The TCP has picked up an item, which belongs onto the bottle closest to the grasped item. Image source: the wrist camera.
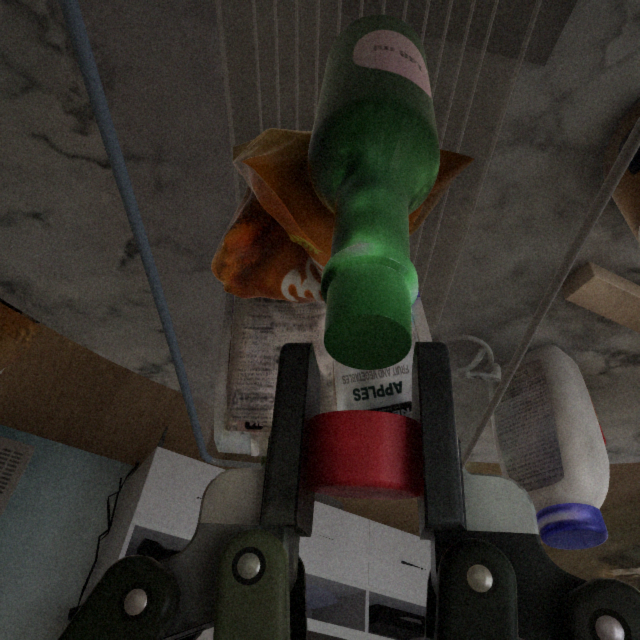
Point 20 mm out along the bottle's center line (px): (365, 415)
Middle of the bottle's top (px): (367, 343)
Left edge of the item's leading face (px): (308, 422)
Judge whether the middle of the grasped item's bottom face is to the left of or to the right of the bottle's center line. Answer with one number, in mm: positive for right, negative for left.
-0.1
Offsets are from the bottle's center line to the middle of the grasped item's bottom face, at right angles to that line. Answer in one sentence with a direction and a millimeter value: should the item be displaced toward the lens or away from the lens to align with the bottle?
It should be displaced 2.3 mm toward the lens.
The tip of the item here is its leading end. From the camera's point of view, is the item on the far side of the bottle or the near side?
The far side
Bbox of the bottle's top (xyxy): [323, 313, 411, 370]
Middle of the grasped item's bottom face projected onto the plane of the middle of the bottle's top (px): (366, 349)
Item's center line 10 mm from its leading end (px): (362, 472)
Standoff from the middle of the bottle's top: 20.8 mm
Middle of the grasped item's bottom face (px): (364, 424)
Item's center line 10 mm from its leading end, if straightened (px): (362, 468)
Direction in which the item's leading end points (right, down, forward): [0.07, -0.90, 0.43]
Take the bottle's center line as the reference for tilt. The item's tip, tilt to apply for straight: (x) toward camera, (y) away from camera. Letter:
y
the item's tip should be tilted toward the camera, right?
no
